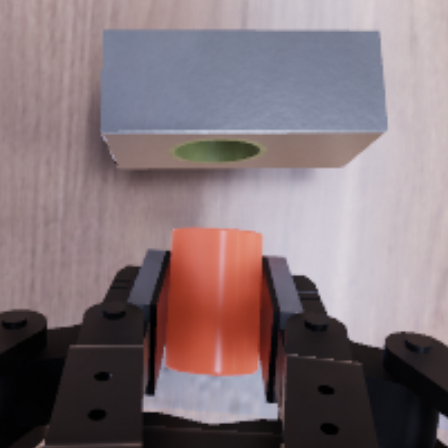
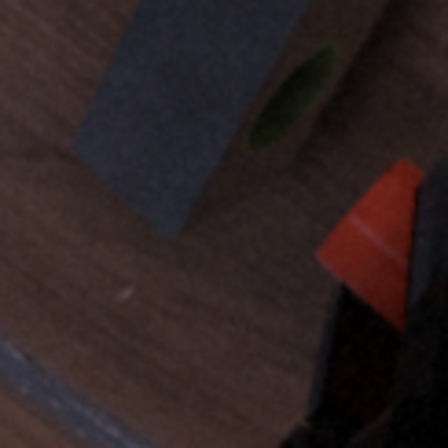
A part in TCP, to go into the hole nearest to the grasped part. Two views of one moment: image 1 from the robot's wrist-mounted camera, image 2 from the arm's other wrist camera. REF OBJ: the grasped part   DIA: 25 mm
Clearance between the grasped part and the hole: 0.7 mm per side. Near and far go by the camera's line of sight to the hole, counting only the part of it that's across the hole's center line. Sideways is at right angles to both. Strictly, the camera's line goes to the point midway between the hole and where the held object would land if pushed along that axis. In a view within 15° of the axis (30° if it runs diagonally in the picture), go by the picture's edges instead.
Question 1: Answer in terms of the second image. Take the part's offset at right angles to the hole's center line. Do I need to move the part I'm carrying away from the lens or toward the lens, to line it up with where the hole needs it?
I need to move it away from the lens.
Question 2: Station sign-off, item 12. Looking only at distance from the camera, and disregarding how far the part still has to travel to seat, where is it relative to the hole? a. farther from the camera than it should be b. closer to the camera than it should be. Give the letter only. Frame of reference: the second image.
b
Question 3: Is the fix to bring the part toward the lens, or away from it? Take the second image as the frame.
Away from the lens, 11 mm.
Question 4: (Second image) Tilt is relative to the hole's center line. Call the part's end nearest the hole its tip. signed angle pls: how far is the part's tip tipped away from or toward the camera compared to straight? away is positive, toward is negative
-3°
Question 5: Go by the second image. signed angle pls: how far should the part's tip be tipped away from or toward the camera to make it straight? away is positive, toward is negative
+3°
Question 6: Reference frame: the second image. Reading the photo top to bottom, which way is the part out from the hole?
Toward the bottom
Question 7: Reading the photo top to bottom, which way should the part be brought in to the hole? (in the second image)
Toward the top
